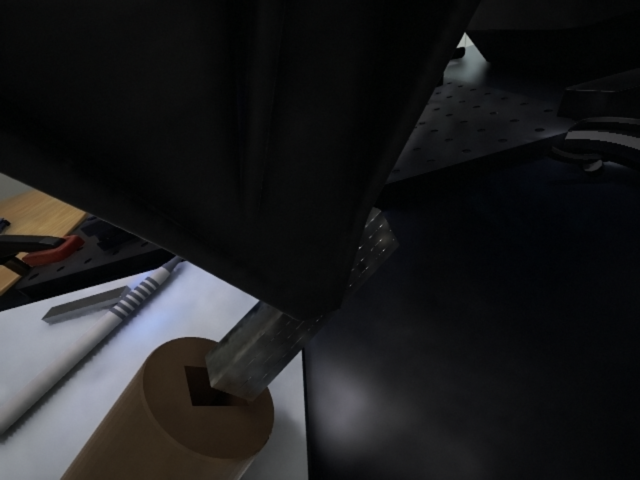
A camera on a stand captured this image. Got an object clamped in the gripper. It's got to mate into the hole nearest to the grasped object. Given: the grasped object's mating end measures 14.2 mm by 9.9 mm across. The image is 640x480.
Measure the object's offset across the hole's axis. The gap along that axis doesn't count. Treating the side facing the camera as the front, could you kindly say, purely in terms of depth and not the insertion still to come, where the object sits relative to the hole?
In front of it
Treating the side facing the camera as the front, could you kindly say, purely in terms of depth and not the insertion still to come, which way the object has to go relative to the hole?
Toward the back
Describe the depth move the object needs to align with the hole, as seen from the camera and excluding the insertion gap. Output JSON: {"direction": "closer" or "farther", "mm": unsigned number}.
{"direction": "farther", "mm": 1.7}
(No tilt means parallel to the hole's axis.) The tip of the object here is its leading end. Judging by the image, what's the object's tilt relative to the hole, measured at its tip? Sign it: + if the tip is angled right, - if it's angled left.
-8°
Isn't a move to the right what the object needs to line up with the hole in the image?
No
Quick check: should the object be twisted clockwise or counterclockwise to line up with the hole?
counterclockwise
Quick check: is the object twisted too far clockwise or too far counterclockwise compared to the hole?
clockwise
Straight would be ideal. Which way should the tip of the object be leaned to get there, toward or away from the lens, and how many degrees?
Away from the lens, 7°
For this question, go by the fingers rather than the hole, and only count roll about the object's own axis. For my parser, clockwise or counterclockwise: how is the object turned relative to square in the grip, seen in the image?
clockwise
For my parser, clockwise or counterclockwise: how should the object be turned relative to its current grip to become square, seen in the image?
counterclockwise
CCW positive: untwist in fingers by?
+2°
